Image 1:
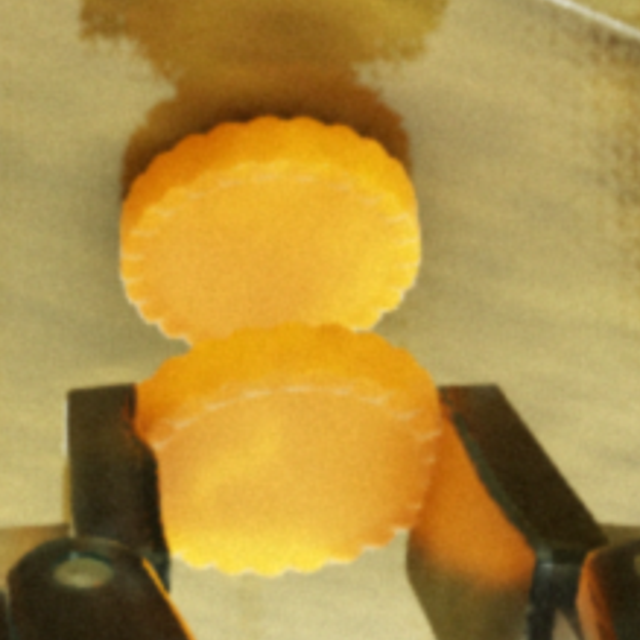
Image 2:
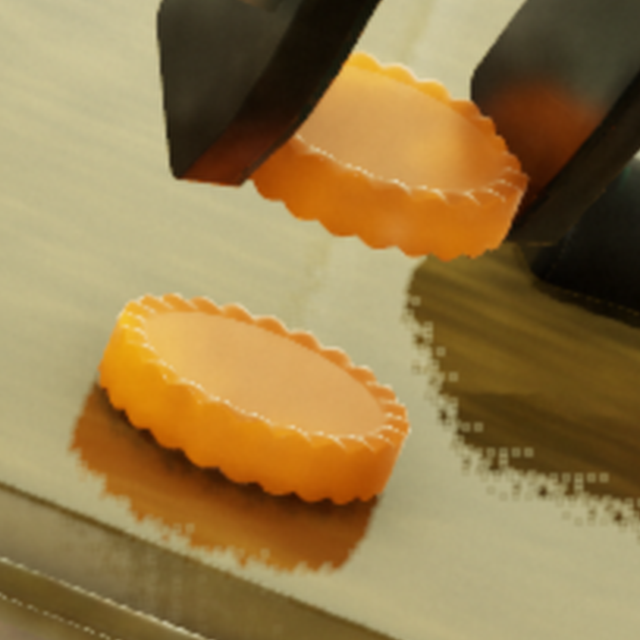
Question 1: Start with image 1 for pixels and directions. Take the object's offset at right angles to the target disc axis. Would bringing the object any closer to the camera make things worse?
Yes

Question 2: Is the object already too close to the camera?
Yes

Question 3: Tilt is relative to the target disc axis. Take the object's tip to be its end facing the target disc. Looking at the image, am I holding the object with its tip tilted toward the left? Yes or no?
Yes

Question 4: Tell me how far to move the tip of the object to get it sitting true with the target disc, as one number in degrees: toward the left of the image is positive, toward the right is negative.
-4°

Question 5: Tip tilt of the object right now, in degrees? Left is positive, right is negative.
+4°

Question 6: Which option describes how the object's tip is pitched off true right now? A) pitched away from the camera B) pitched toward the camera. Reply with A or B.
A
